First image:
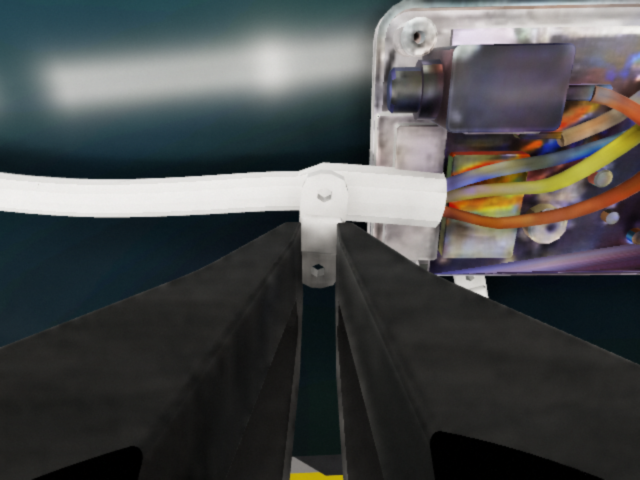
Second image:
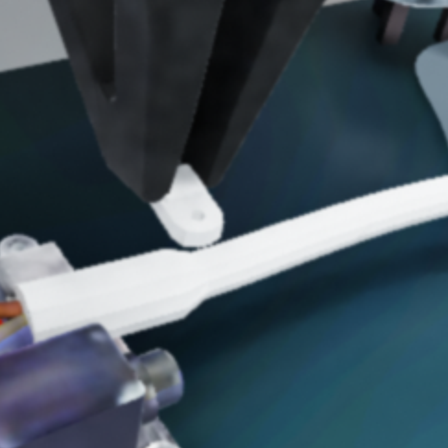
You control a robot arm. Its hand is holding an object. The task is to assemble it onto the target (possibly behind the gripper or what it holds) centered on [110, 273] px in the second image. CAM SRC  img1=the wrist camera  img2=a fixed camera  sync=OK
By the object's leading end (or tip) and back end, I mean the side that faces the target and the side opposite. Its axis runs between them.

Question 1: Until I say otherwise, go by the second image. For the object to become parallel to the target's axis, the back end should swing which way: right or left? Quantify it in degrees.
Left, 1 degree

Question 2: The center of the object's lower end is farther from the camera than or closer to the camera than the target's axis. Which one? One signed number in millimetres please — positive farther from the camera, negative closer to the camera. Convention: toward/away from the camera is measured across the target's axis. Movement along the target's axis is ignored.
7

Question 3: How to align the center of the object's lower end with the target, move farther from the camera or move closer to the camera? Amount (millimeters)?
Closer, 7 mm
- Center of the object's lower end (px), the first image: (321, 227)
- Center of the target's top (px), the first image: (376, 203)
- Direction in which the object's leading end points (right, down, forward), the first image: [0.02, -0.38, 0.93]
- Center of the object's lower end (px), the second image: (174, 201)
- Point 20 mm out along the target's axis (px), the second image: (117, 168)
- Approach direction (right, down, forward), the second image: [-0.16, 0.69, 0.71]
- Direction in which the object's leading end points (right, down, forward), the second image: [-0.17, 0.68, 0.72]
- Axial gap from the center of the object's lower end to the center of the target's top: 10 mm
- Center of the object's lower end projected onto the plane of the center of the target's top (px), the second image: (167, 250)
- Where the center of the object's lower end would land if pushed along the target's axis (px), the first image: (322, 209)

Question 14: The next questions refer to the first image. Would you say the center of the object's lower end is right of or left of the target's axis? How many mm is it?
Left, 11 mm

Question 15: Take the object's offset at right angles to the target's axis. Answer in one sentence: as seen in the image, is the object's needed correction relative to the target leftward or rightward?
Its needed correction is rightward.
